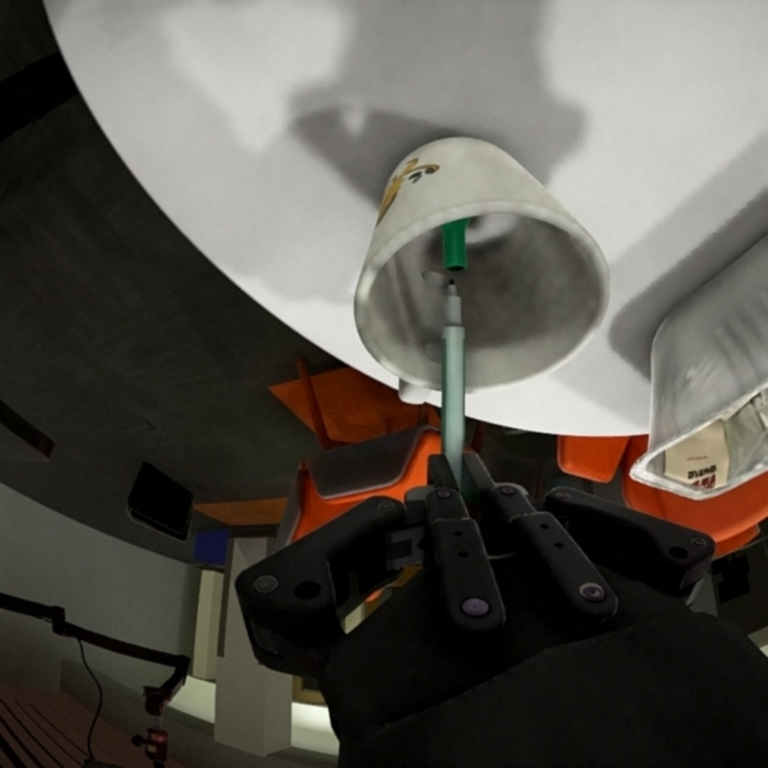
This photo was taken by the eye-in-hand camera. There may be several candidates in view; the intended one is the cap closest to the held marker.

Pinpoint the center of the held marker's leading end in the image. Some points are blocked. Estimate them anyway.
(451, 278)

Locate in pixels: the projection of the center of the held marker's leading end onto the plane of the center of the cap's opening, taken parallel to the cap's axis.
(451, 265)

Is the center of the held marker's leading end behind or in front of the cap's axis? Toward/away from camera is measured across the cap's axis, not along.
In front

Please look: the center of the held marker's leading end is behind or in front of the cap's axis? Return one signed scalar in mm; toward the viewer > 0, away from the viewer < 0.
4

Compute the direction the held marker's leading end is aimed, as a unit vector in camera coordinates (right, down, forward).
[0.00, -1.00, -0.03]

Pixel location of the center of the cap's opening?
(455, 268)

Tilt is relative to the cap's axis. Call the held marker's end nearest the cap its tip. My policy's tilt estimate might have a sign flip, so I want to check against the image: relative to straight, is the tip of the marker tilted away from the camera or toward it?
The tip is tilted toward the camera.

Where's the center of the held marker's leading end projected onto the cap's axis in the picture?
(456, 281)

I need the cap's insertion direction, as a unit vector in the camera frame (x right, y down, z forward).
[0.00, -1.00, 0.05]

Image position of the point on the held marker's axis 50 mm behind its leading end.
(453, 394)

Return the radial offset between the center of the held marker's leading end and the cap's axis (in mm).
4 mm
